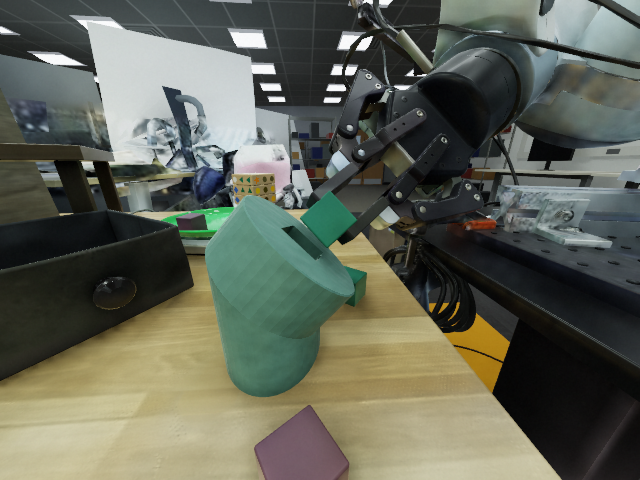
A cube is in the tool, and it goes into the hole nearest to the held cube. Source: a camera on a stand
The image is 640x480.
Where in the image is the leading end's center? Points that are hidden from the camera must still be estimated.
(313, 234)
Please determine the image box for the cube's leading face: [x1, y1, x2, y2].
[298, 217, 327, 248]
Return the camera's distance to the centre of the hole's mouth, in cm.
14.3 cm
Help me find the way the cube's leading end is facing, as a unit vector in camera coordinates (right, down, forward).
[-0.74, 0.67, -0.01]
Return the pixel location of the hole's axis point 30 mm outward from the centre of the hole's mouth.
(334, 207)
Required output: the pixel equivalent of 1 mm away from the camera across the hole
0.4
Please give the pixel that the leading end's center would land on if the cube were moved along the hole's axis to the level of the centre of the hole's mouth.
(306, 242)
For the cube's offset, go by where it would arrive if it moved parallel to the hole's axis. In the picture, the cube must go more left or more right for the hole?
More left
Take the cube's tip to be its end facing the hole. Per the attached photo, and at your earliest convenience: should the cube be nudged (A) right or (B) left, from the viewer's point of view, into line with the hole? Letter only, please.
B
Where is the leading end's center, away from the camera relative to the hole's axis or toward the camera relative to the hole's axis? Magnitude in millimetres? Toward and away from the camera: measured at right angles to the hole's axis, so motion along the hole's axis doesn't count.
Can't tell exactly from this view: somewhere between 7 mm toward and 5 mm away. I'd look again from closer, or from another side.
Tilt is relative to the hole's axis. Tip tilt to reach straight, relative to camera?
11° away from the camera.
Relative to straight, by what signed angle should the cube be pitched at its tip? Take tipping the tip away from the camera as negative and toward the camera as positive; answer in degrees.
-11°
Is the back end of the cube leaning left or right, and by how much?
Right, 6°
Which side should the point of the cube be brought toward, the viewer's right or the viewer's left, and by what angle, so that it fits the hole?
The viewer's right, 6°
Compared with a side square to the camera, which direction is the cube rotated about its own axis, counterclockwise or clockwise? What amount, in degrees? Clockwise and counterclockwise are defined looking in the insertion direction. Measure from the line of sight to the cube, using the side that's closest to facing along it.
Clockwise, 4 deg
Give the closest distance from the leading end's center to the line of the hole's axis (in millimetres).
3 mm
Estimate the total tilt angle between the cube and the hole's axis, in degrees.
12 deg
